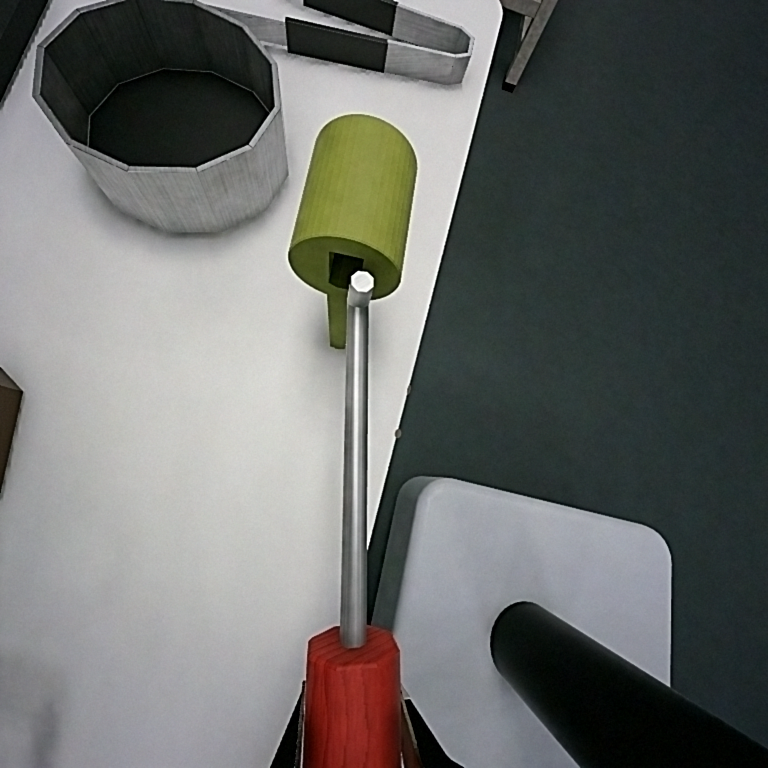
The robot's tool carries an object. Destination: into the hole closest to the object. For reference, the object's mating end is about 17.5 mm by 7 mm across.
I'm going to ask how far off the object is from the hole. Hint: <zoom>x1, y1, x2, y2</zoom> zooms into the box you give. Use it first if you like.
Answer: <zoom>170, 160, 480, 470</zoom>
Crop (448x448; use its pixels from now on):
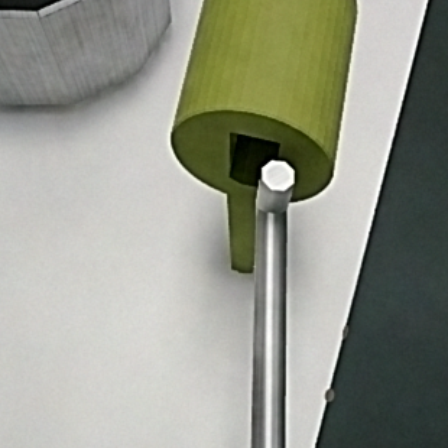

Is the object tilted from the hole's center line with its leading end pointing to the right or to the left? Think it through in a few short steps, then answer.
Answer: Leading end at (274, 180)
50 mm back along its center line: (271, 405)
If it were straight, that would be at (233, 402)
The difference has a component of 37.0 px to the right
At about 4.99 px/mm, that's 37.0 / 4.99 = 7.4 mm
Its tail end leans asin(7.4 / 50) = 9° that way, so its leading end points to the left
=> left

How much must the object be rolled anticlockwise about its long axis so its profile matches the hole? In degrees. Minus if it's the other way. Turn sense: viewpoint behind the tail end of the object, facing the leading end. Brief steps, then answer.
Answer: Across its leading end, its midline runs from (259, 179) to (288, 182)
Matched to the hole, that would run from (259, 179) to (288, 182)
So it's rolled about 0°
=> 0

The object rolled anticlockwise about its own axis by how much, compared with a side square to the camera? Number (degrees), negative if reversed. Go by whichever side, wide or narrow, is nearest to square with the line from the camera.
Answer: -5

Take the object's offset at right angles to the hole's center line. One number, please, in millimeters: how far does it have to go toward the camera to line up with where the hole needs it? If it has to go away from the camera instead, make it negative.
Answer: -4.6 mm
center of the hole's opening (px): (252, 163)
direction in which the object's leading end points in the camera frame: [0.00, -0.97, 0.24]
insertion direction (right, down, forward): [0.14, -0.96, 0.26]
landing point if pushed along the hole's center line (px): (278, 158)
